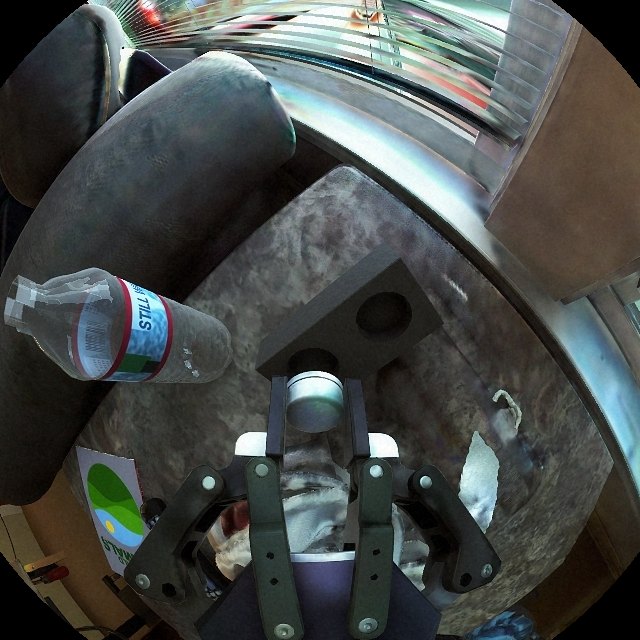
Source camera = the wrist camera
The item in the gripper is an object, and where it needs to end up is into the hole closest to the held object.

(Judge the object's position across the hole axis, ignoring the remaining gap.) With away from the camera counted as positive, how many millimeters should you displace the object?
3 mm
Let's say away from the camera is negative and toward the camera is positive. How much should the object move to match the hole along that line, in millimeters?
-3 mm
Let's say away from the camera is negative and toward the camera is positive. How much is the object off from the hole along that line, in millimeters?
+3 mm
